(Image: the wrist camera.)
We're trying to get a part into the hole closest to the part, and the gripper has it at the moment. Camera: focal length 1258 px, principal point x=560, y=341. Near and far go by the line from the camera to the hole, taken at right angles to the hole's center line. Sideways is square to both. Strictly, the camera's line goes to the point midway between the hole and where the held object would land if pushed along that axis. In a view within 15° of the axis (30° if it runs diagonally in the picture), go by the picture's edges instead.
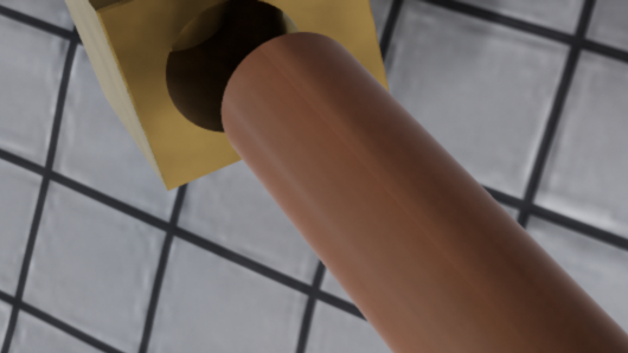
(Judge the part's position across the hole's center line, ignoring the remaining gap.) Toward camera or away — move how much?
9.9 mm away from the camera.
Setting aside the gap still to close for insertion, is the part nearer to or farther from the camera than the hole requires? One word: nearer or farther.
nearer
